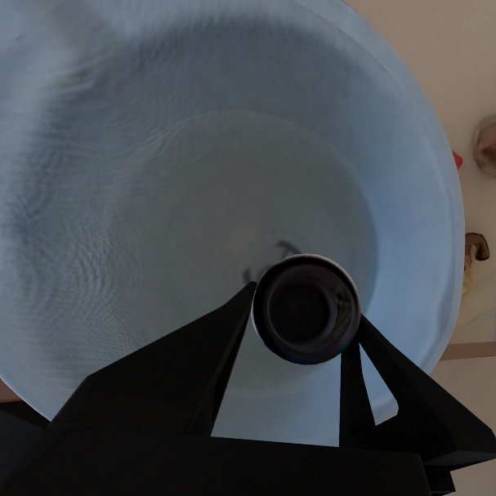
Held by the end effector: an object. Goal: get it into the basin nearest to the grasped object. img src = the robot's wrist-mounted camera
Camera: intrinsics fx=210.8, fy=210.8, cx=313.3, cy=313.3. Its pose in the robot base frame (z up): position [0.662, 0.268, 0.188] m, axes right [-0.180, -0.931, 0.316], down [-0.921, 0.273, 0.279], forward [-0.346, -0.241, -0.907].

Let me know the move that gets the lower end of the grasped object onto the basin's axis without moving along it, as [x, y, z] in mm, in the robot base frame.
[10.8, 1.4, 0.0]
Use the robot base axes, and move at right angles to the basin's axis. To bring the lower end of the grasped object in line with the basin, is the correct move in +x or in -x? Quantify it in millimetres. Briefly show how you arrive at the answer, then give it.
Move right ≈ -3.4 mm, along [-0.19, -0.98, 0.00]
Move down in the image ≈ -10.3 mm, along [-0.98, 0.19, 0.00]
x: -3.4 × -0.19 + -10.3 × -0.98 = 10.7 mm
Final answer: 10.7 mm +x
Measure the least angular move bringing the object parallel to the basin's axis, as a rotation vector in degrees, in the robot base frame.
[-2, -19, 0]
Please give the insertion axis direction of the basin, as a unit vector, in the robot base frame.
[0.00, 0.00, -1.00]
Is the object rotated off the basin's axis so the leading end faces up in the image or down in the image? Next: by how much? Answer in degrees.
19° down
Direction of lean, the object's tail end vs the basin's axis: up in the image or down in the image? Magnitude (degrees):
19° up
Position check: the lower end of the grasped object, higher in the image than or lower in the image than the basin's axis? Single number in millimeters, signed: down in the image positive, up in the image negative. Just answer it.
10.3
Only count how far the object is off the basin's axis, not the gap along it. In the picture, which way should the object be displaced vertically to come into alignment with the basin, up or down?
Up
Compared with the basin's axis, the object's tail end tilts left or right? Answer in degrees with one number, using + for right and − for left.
-1
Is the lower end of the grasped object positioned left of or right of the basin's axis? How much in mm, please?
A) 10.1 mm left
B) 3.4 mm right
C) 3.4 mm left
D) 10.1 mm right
B
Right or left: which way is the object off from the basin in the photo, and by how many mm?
Right, 3.4 mm
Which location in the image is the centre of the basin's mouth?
(287, 287)
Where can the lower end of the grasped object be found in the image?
(301, 311)
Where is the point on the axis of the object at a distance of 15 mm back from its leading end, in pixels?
(308, 309)
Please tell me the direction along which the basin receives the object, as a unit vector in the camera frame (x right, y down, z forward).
[-0.32, -0.28, 0.91]
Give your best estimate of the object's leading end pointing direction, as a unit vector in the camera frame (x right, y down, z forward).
[-0.28, 0.05, 0.96]
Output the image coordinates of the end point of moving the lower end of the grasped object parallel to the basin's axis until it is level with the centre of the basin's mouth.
(293, 303)
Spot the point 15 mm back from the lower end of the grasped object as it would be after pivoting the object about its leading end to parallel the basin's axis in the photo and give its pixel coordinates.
(309, 319)
